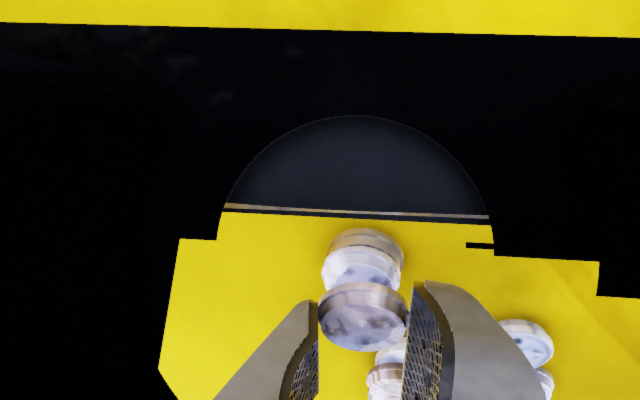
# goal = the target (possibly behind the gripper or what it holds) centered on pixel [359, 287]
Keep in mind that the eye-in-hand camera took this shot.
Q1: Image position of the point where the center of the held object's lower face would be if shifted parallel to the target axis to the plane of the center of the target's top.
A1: (368, 262)
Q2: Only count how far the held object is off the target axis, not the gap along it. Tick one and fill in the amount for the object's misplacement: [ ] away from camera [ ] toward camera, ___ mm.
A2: Toward camera, 12.2 mm
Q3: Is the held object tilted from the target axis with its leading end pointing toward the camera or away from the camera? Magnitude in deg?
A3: toward, 1°
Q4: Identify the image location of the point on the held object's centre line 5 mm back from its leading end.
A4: (362, 324)
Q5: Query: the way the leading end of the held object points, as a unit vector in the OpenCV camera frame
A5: [0.10, -0.67, 0.73]
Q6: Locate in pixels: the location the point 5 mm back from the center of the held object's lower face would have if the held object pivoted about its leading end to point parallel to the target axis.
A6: (361, 324)
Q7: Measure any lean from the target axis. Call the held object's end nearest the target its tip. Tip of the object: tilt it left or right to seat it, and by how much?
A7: Right by 3°
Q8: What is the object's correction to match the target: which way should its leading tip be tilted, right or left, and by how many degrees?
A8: Right, 3 degrees
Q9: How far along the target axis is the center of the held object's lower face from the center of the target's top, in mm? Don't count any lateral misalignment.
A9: 17.6 mm
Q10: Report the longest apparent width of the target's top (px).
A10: 72 px
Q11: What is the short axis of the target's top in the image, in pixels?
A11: 45 px
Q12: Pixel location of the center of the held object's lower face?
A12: (363, 309)
